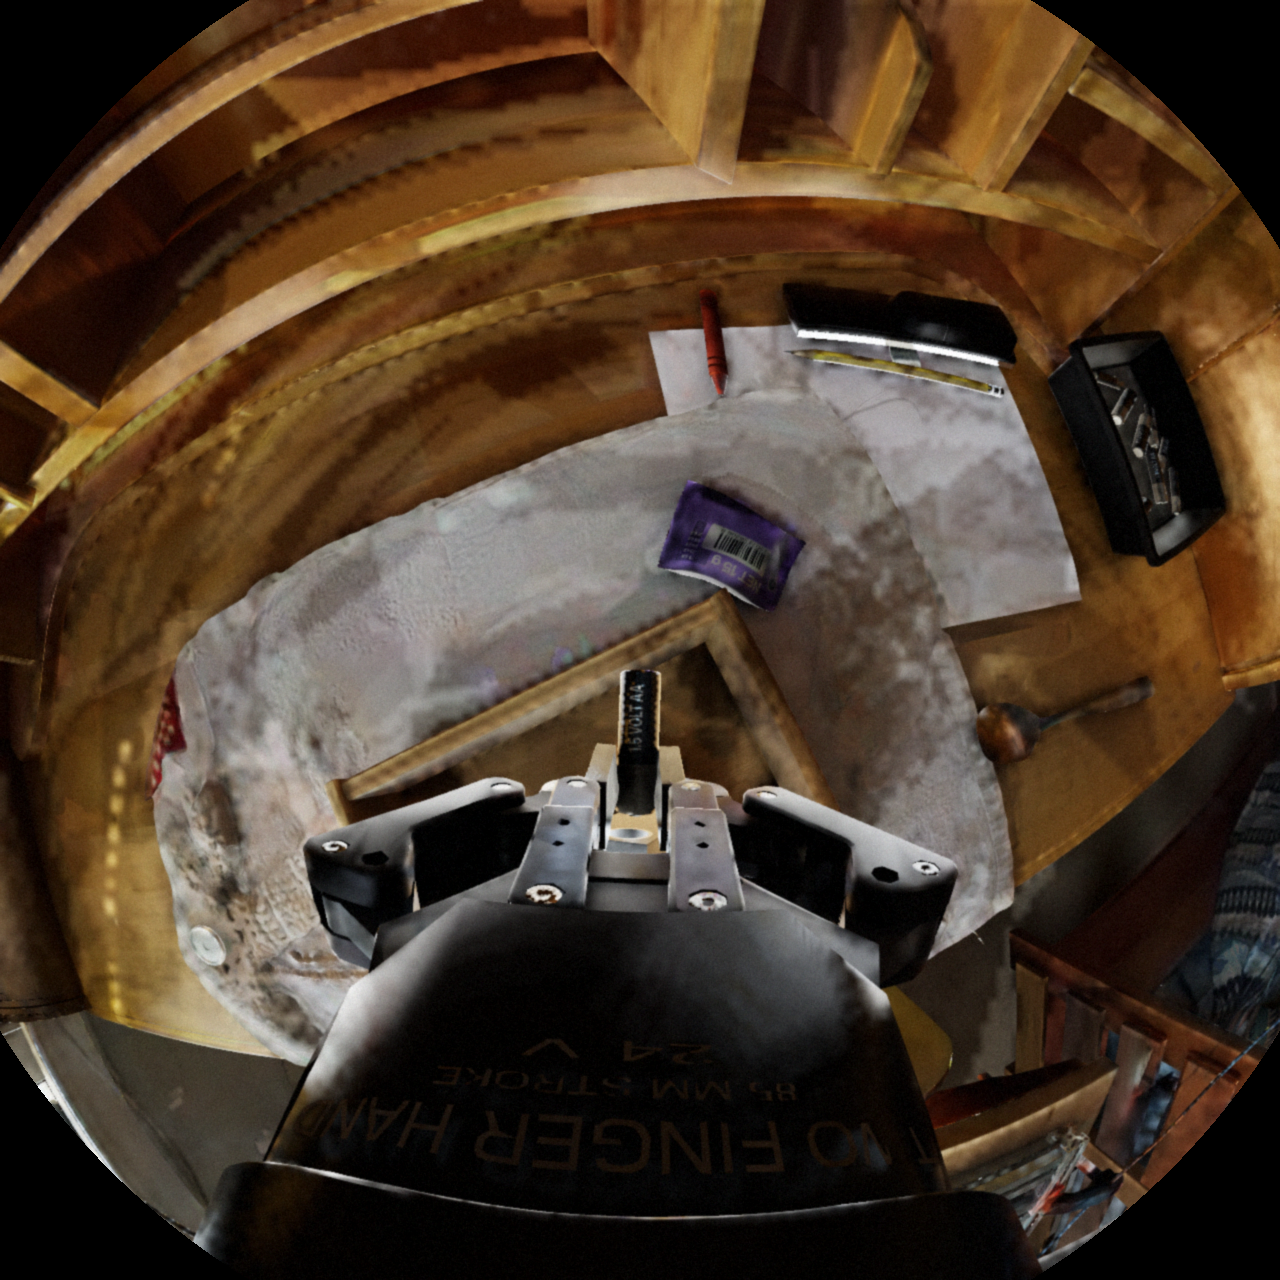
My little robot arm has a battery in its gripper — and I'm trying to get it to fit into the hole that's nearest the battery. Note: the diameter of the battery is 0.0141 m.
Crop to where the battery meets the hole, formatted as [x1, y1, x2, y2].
[520, 680, 790, 950]
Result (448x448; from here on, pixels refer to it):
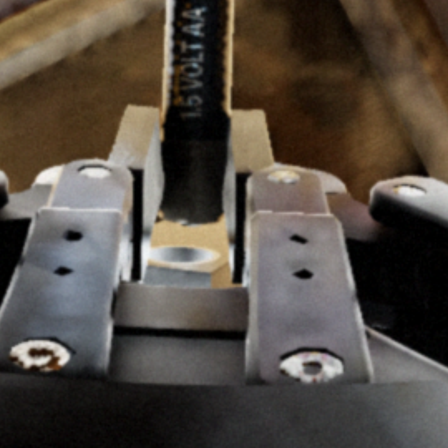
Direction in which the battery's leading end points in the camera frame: [-0.03, 0.98, -0.18]
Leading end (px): (192, 225)
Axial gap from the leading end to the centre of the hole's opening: 8 mm
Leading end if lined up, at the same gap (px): (179, 219)
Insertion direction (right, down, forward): [-0.02, 0.99, -0.14]

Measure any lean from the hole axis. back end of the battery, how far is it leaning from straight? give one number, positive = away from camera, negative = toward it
+3°
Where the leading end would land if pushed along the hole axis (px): (191, 261)
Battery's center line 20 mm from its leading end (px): (195, 131)
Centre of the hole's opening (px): (179, 254)
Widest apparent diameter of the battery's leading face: 65 px
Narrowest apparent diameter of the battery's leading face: 10 px
